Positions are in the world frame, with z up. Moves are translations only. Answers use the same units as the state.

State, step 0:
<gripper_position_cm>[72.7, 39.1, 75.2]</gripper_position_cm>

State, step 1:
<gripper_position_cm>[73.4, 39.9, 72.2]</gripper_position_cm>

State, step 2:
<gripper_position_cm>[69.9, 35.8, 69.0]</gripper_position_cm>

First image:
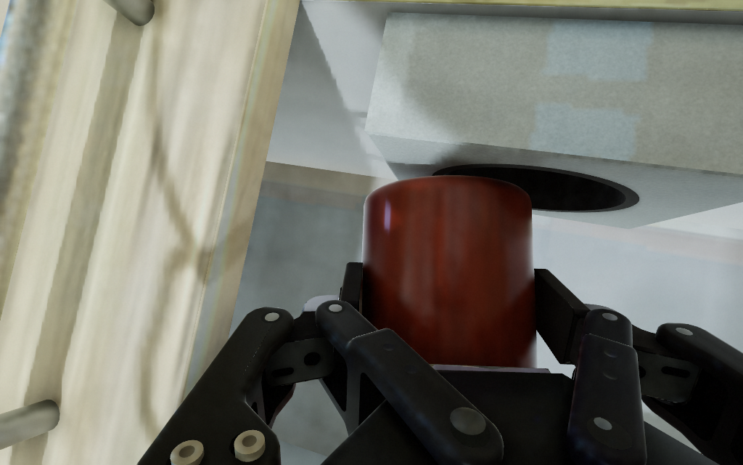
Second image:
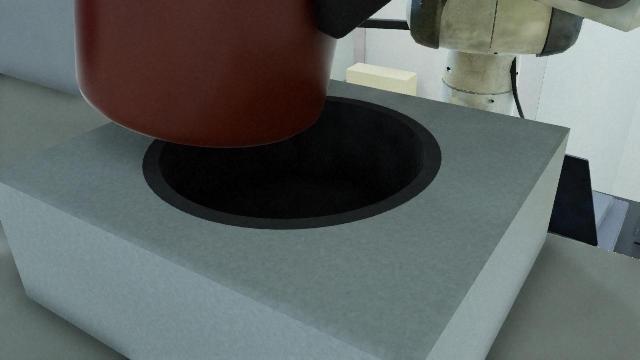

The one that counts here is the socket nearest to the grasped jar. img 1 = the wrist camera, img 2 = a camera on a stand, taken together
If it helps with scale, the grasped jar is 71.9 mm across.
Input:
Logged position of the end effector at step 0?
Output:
[72.7, 39.1, 75.2]
